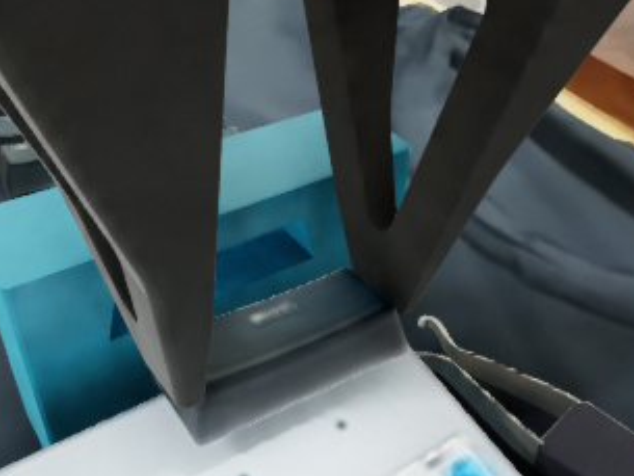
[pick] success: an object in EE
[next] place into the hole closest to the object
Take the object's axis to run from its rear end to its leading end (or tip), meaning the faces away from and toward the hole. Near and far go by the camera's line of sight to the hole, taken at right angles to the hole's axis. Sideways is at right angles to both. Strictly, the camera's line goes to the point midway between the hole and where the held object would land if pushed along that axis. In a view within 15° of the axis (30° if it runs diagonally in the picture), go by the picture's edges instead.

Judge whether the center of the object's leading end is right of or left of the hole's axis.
Right

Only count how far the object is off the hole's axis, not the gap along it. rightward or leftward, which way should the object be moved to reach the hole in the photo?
leftward

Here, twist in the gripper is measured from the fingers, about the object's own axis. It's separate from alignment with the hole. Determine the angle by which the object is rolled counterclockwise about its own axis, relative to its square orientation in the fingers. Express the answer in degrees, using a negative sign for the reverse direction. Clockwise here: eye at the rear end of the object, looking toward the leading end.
-1.2

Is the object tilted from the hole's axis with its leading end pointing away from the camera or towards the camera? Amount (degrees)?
Away, 1.4°

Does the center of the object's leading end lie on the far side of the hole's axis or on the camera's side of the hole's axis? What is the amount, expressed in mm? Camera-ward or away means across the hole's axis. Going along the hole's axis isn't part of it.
Far side, 0.9 mm

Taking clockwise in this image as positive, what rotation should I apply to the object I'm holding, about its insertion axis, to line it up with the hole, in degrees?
-3.1°

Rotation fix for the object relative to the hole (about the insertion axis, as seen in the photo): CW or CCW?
CCW

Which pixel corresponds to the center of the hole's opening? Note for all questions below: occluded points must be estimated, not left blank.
x=217, y=274

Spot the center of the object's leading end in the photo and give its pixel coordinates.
x=260, y=312

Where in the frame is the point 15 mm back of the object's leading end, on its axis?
x=305, y=363

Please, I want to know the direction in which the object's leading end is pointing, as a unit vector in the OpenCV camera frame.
[-0.59, -0.49, 0.64]

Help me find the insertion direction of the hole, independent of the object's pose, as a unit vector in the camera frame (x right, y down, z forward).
[-0.60, -0.50, 0.63]

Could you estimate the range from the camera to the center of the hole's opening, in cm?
14.3 cm

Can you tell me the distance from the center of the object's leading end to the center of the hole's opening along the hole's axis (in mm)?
13.2 mm

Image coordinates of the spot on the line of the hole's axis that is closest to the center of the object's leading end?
x=253, y=314

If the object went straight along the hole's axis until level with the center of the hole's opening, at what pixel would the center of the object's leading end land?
x=225, y=272

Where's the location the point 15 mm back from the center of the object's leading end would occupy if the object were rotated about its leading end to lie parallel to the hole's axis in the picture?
x=307, y=363
